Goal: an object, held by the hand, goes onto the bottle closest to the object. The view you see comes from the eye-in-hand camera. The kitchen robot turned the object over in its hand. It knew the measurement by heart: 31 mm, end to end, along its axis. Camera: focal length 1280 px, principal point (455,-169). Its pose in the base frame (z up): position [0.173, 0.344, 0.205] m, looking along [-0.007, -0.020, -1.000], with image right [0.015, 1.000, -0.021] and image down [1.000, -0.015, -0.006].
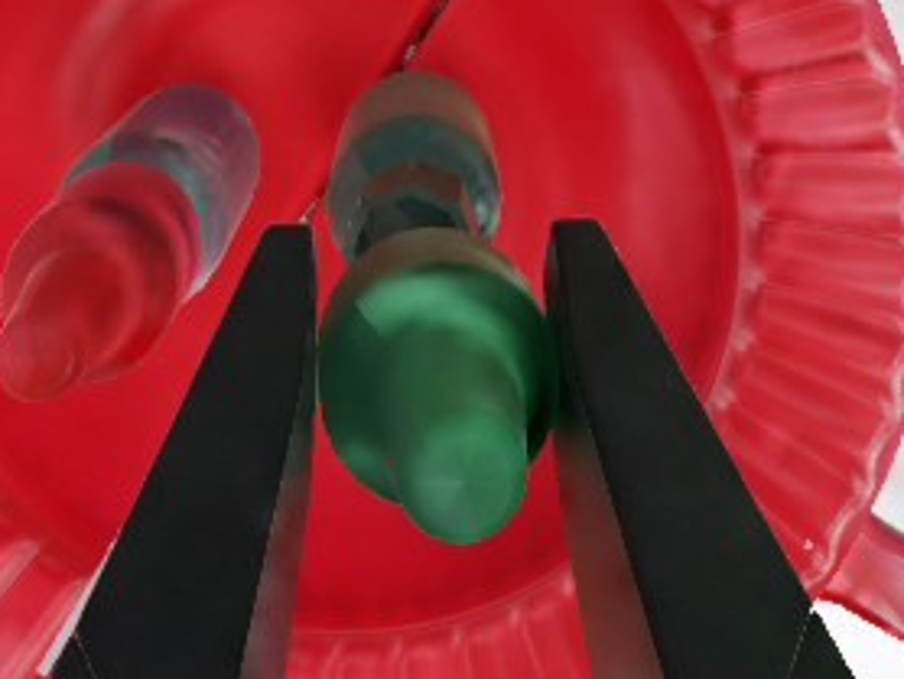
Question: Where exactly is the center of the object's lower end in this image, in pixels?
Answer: (429,337)

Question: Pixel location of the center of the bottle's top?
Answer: (408,251)

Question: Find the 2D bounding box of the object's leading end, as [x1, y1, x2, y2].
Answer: [317, 223, 540, 452]

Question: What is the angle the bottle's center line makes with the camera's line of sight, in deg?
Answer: 18°

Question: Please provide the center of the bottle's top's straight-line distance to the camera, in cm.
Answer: 15.6 cm

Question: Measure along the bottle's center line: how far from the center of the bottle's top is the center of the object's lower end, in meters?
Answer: 0.0312 m

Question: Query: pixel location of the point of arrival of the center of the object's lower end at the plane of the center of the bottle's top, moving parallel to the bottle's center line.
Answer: (440,231)

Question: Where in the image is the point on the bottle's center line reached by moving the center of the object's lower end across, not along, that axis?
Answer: (389,361)

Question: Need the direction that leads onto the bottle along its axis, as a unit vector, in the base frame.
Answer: [0.00, 0.00, -1.00]

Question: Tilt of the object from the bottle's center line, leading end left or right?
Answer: Left

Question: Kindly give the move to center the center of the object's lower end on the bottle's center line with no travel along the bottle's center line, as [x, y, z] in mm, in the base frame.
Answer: [2.2, -3.7, 0.0]

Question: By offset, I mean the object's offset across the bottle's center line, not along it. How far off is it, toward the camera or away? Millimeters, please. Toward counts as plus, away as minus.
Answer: +2.8 mm

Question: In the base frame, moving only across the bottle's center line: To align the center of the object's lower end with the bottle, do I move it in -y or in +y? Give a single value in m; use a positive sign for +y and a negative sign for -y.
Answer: -0.0037

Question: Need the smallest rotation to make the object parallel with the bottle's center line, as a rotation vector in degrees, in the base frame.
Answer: [4, 5, 0]

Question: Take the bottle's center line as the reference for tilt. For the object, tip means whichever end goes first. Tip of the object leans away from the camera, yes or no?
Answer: Yes

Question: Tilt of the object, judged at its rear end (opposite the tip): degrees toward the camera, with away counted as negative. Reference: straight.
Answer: 5°

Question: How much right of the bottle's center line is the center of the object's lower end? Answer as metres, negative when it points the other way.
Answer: 0.0033

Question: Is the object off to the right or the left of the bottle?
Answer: It's off to the right.
